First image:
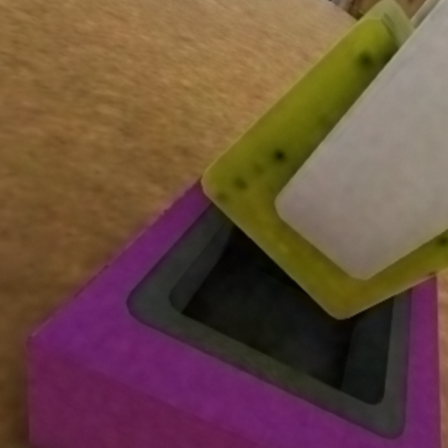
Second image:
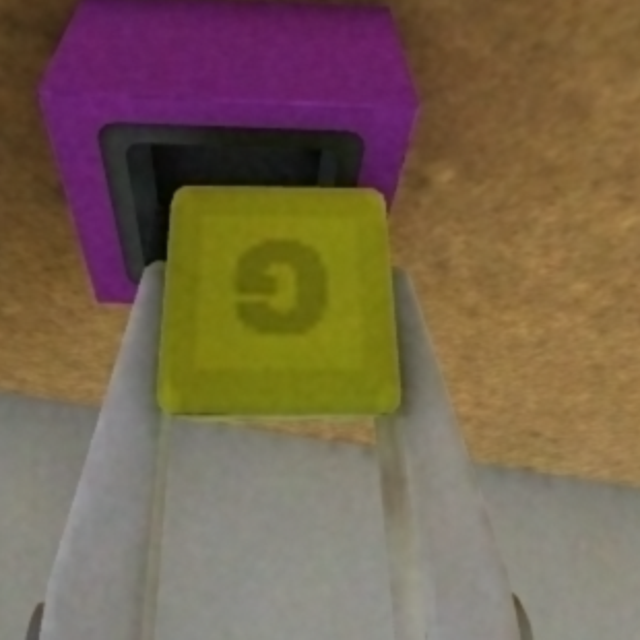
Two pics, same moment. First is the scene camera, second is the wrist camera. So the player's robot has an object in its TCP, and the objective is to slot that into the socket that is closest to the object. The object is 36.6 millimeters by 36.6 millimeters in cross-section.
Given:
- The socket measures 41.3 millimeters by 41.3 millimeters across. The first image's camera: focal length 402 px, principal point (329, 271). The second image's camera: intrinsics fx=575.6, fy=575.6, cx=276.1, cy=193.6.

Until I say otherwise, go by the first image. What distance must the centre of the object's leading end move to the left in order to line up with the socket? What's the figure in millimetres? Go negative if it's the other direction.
-9.1
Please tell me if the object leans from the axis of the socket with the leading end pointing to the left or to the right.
Left
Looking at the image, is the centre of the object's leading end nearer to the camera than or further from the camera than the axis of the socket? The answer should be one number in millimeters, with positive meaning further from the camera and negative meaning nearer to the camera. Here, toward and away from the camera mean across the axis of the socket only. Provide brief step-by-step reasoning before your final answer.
The first image: leading end at (294, 214), socket at (305, 282)
The second image: leading end at (275, 219), socket at (232, 219)
Let g be the gap along the axis, d the offset away from the first image's camera, and s the offset to the right in the first image
s ≈ -9.1 mm
In the first image it looks 10.8 mm out along the axis: 0.76 g + 0.65 d + 0.05 s = 10.8
In the second image it looks 8.5 mm across the axis (right is positive): 1.0 d - 0.02 s = 8.5
Solving: g = 7.7 mm, d = 8.3 mm
Answer: +8.3
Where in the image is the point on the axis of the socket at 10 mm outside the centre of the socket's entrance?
(327, 249)
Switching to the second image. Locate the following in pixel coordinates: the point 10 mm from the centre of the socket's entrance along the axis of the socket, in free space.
(230, 255)
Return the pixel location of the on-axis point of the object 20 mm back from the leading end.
(275, 321)
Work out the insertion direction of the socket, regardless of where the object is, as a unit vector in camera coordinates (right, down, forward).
[-0.01, -0.71, 0.71]
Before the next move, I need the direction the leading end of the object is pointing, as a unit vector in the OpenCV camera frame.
[0.00, -0.92, 0.39]
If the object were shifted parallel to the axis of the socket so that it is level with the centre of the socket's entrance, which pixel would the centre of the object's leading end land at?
(275, 192)
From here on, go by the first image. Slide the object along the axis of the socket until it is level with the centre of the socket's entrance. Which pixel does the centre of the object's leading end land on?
(281, 240)
